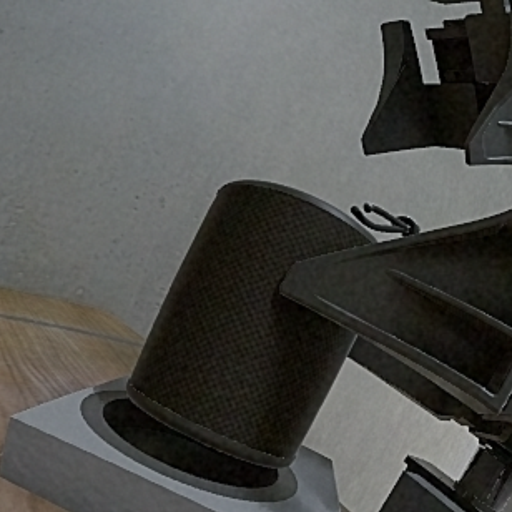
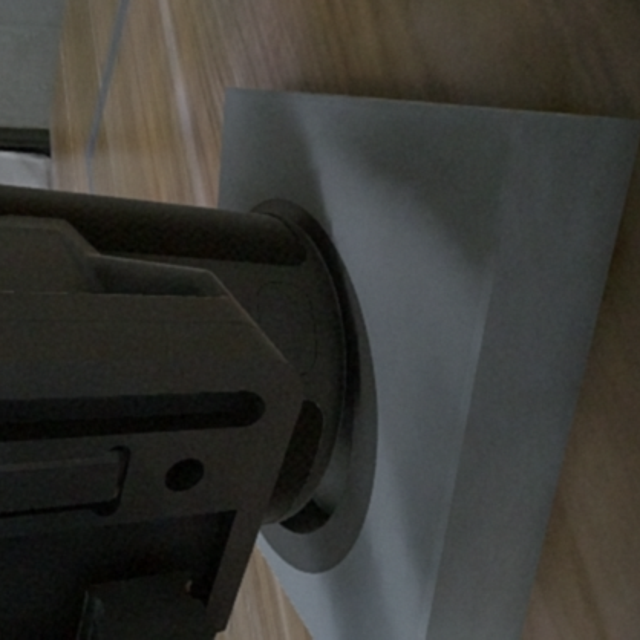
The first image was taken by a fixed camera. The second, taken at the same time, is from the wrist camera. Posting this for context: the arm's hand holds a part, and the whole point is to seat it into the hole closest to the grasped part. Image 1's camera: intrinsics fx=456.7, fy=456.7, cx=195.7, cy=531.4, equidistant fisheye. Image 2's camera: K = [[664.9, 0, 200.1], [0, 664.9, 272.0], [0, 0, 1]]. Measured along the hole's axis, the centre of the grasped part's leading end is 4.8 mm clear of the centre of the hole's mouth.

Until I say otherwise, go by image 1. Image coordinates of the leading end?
(207, 427)
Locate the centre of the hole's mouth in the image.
(193, 437)
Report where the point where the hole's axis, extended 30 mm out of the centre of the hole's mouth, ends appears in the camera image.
(219, 374)
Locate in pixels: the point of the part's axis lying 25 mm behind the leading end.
(231, 376)
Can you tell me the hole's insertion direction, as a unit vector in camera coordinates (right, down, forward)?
[-0.37, 0.80, 0.48]
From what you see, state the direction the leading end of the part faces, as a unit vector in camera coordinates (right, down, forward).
[-0.41, 0.83, 0.38]
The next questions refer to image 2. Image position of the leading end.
(266, 363)
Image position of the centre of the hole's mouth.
(274, 379)
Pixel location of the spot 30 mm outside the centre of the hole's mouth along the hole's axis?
(171, 389)
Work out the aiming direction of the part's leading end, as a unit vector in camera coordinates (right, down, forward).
[0.93, 0.07, 0.37]
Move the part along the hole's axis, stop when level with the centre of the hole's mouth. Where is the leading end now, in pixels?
(282, 362)
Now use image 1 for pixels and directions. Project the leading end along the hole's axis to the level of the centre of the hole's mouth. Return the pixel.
(203, 437)
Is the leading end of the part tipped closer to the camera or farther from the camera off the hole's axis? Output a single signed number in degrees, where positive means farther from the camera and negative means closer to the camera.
-6
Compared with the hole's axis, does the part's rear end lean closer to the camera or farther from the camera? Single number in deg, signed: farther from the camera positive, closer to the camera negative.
6
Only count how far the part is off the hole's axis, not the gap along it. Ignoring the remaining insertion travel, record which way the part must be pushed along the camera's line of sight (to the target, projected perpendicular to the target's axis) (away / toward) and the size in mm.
Toward, 6.2 mm
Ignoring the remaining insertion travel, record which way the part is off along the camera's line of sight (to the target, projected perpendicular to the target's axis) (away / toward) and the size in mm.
Away, 6.2 mm
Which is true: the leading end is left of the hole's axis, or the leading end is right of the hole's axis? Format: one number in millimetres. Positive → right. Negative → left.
4.2
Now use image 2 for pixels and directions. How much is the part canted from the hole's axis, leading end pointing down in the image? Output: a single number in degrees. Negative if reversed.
5
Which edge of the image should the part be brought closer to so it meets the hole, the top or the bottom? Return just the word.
bottom
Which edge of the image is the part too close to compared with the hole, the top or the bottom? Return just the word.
top
